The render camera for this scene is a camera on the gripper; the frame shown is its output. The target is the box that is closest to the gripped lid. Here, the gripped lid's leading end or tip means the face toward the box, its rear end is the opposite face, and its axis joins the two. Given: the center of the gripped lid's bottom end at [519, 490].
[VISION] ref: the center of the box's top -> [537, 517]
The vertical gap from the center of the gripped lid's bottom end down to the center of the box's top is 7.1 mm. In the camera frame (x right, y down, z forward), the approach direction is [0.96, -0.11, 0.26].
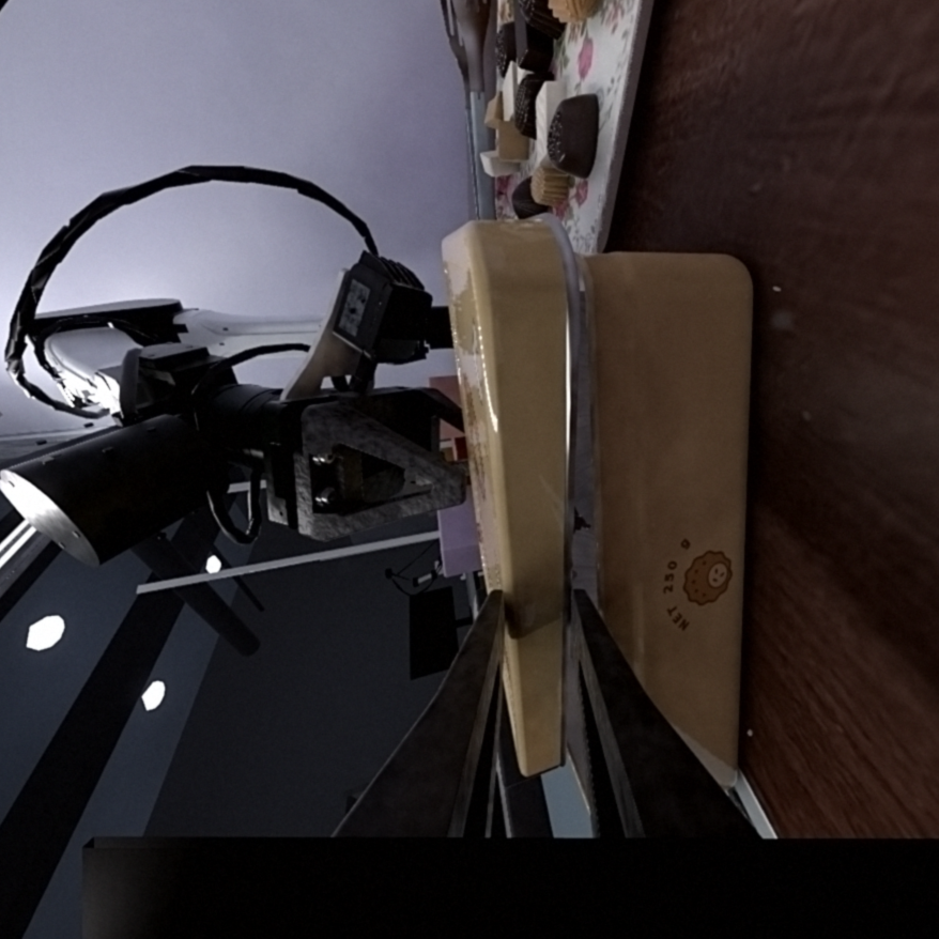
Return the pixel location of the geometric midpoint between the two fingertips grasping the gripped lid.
[538, 605]
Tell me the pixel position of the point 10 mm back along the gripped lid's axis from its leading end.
[495, 495]
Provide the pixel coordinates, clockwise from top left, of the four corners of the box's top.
[495, 311], [586, 233], [610, 874], [520, 621]
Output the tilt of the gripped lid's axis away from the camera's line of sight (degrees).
81 deg
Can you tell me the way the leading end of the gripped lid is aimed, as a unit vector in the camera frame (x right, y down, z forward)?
[0.97, -0.14, 0.22]
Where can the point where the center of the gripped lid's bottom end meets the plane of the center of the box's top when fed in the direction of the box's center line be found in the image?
[535, 487]
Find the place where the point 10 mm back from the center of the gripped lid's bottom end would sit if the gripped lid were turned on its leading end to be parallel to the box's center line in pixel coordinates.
[495, 494]
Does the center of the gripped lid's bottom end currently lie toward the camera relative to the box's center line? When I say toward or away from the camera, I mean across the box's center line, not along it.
yes
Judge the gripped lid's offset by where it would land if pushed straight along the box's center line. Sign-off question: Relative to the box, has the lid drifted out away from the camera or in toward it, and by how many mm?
In toward the camera, 5 mm
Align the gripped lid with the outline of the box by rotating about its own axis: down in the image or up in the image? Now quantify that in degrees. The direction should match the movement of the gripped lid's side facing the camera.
up, 17 deg
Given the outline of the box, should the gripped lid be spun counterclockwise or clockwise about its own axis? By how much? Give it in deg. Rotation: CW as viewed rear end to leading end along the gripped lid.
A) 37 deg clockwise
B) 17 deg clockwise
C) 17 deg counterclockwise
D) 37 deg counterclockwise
C
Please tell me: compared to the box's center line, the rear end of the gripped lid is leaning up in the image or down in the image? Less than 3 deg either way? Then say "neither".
neither
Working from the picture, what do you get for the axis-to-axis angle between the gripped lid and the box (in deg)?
3 deg
